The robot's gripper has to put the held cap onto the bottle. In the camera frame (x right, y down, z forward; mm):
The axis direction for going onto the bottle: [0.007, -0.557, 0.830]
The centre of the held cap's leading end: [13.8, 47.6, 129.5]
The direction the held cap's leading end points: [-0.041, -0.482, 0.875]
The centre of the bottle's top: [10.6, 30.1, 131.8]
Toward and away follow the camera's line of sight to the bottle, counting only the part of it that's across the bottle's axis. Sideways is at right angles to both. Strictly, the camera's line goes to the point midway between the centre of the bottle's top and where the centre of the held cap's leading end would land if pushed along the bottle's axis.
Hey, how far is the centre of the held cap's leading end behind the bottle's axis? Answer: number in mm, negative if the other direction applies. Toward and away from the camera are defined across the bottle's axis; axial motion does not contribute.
14
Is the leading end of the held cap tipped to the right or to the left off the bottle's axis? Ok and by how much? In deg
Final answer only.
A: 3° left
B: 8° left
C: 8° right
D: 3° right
A
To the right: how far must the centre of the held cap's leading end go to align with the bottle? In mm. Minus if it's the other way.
-2
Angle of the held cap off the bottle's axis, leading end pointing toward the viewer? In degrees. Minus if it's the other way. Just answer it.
-5
